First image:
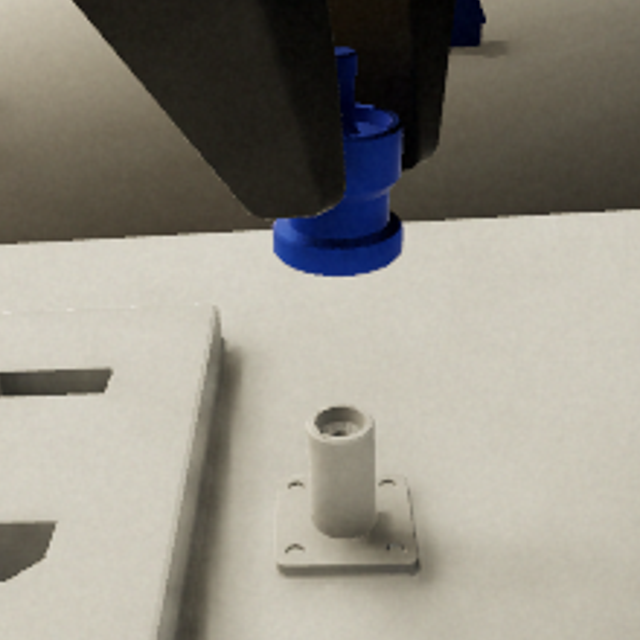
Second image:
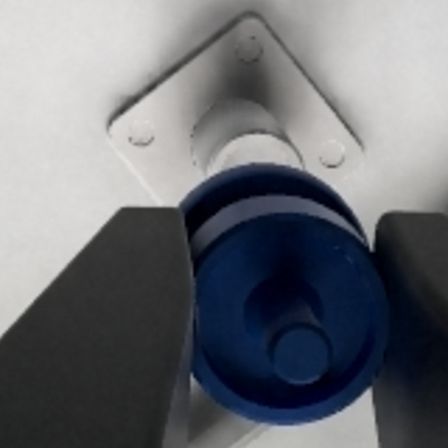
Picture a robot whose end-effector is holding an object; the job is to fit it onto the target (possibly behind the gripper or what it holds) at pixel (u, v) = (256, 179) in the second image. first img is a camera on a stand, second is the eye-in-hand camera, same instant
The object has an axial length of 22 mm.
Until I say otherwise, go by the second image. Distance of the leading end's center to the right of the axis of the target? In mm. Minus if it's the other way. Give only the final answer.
-2.3
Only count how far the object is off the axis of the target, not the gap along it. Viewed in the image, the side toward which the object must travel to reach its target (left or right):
Right
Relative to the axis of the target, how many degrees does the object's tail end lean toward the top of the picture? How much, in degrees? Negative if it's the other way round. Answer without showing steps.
2
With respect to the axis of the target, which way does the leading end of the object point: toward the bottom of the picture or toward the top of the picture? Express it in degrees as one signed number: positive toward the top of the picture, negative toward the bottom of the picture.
-2
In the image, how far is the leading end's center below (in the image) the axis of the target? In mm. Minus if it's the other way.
1.3
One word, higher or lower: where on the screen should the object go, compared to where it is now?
higher
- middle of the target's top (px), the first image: (340,421)
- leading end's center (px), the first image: (337,250)
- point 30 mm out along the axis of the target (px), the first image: (331,189)
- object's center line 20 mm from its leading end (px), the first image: (338,71)
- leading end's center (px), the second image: (261,264)
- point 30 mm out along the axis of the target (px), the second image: (313,279)
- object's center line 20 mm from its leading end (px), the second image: (296,344)
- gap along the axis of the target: 21.7 mm
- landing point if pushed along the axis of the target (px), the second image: (228,194)
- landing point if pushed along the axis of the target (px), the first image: (342,409)
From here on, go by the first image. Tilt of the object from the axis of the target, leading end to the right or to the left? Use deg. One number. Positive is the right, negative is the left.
-2
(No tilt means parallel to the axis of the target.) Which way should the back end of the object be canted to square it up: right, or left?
It should be canted left.
